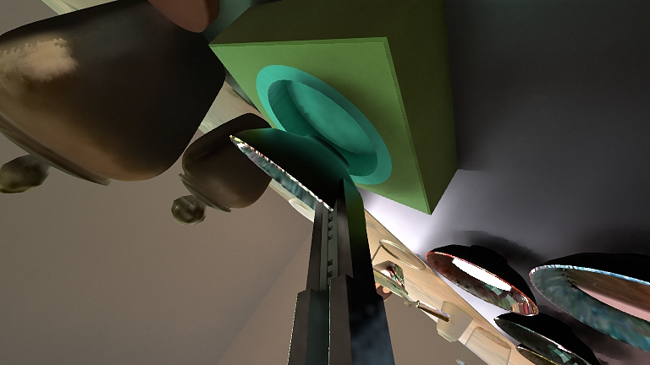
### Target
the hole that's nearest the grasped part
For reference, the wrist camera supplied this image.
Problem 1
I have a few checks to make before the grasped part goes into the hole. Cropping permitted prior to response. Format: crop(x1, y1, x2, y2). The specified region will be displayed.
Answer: crop(210, 20, 490, 300)
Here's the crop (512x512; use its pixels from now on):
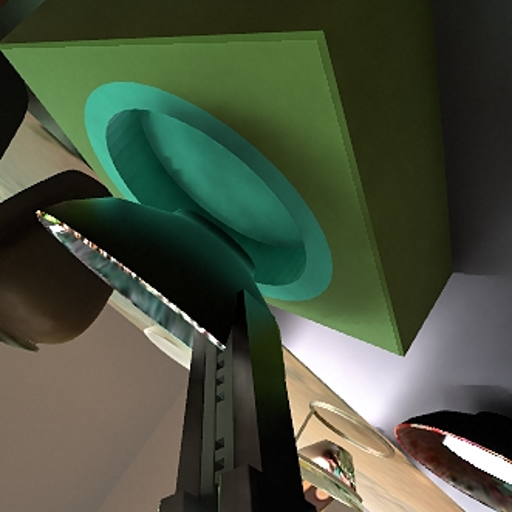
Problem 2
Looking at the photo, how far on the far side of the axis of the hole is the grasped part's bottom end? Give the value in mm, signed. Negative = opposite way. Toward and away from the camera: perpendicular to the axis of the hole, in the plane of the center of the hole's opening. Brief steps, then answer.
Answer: Leading end at (216, 242), hole at (201, 208)
Gap along the axis ≈ 7.1 mm
Pushed straight in, it lands at (229, 224)
Its miss has a component of 5.3 px to the near side
Scale that way ≈ 1.36 px/mm
Offset = 5.3 / 1.36 = 3.9 mm
So: -3.9
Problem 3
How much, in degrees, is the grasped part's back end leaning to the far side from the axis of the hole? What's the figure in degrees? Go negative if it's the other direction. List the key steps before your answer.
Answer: If it were straight, the grasped part would be seen about 68° from end-on
It's seen about 76° from end-on
Its back end leans 76 - 68 = 8° to the far side, so its leading end points to the near side
So: 8
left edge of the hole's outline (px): (105, 131)
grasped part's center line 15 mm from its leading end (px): (184, 281)
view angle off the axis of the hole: 66°
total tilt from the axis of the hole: 7°
